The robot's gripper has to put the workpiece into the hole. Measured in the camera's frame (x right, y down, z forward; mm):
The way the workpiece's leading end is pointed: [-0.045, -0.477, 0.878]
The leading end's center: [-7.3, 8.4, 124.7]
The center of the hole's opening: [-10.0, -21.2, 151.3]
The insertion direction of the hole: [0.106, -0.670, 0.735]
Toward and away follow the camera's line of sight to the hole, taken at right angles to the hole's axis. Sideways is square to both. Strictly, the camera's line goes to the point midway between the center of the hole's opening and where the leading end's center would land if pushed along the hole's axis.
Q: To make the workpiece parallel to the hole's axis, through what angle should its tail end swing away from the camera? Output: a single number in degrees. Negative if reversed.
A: 15

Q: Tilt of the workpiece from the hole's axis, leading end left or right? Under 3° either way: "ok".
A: Left

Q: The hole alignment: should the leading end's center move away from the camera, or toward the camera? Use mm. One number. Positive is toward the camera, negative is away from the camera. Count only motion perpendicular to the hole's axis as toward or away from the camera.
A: 2.4

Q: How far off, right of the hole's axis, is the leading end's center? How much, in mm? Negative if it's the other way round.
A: 7.6
